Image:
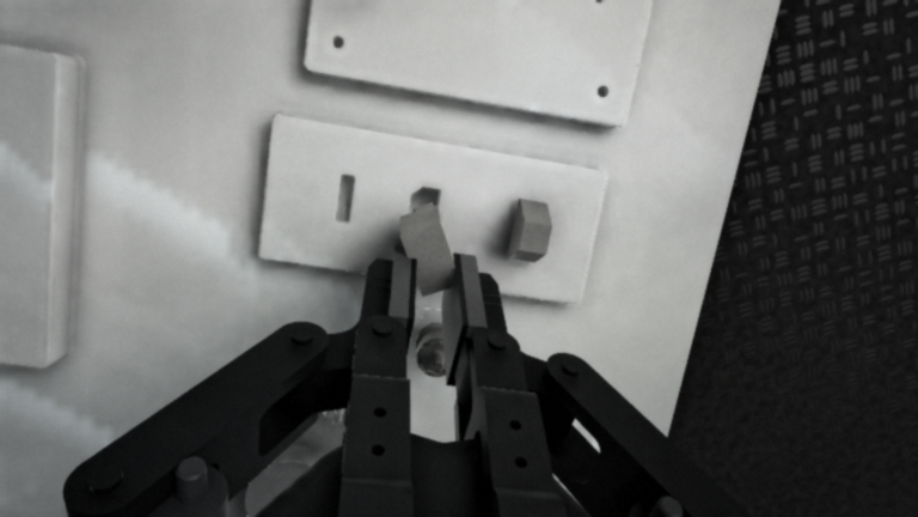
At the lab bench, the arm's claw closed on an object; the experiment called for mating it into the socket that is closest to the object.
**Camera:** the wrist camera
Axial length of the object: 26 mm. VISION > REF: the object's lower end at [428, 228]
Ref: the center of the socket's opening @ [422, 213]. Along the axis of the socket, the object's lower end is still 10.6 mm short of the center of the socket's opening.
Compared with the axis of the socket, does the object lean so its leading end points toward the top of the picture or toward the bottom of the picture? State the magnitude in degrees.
up, 12.7 degrees

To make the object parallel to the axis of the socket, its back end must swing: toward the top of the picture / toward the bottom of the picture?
up

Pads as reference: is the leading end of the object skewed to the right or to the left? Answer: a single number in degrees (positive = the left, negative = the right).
0.0

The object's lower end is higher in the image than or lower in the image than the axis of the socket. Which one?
lower
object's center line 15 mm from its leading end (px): [429, 246]
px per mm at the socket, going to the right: 2.9
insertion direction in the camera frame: [-0.07, -0.21, 0.98]
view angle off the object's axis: 22.0 degrees
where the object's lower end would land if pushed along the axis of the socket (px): [427, 223]
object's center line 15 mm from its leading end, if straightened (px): [429, 236]
